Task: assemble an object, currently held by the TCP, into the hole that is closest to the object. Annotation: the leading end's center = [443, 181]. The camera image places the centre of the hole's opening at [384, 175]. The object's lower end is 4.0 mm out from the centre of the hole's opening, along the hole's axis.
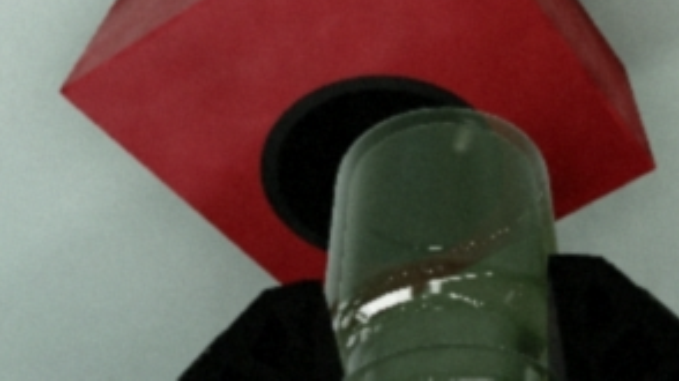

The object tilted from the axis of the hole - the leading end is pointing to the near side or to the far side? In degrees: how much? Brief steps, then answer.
If it were straight, the object would be seen about 40° from end-on
It's seen about 47° from end-on
Its tail end leans 47 - 40 = 7° to the far side, so its leading end points to the near side
=> near side, 7 degrees

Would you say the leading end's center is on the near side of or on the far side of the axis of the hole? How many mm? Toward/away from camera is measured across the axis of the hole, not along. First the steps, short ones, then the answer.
Leading end at [443, 181], hole at [384, 175]
Gap along the axis ≈ 4.0 mm
Pushed straight in, it lands at [443, 157]
Its miss has a component of 19.1 px to the near side
Scale that way ≈ 7.31 px/mm
Offset = 19.1 / 7.31 = 2.6 mm
=> near side, 2.6 mm

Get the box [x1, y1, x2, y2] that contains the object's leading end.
[337, 104, 547, 249]

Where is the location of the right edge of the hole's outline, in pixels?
[488, 177]

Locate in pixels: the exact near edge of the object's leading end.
[448, 103]

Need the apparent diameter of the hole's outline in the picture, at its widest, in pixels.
212 px

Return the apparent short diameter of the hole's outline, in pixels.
162 px

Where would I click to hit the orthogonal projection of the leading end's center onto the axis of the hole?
[382, 200]

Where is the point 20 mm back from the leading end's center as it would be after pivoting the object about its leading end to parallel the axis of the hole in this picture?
[444, 335]

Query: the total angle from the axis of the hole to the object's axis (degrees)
7 degrees
